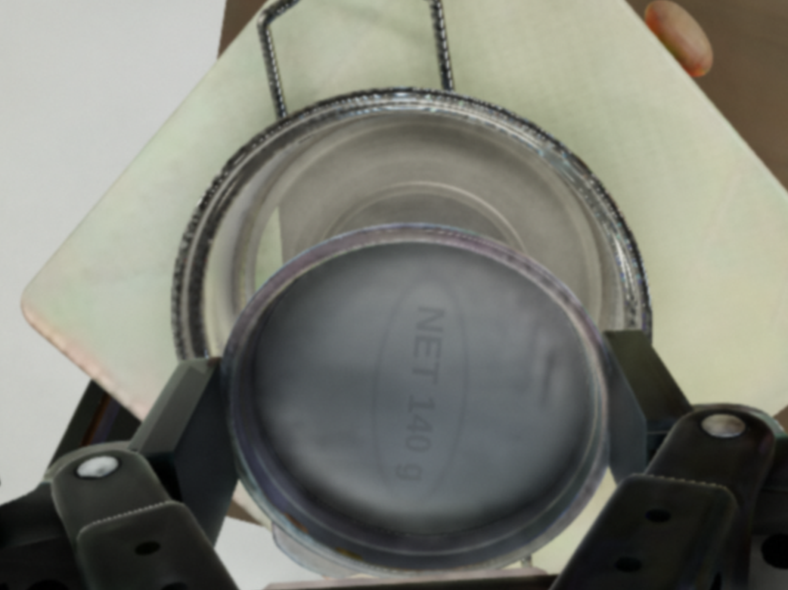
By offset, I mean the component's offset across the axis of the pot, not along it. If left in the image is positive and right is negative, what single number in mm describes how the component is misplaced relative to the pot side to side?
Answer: -5 mm

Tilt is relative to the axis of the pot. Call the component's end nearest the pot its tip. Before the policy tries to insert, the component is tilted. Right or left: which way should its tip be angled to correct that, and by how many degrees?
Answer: Right, 2.7 degrees

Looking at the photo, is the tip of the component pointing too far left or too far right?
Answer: It's pointing too far left.

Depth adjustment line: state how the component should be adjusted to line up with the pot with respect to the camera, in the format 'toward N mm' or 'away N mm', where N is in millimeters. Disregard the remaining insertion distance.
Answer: away 3 mm

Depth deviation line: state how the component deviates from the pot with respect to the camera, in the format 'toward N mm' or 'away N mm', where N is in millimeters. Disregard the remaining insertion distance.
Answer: toward 3 mm

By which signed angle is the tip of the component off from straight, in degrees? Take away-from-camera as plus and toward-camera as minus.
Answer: -2.6°

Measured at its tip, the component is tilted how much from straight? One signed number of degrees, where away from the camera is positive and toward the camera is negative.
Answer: -2.6°
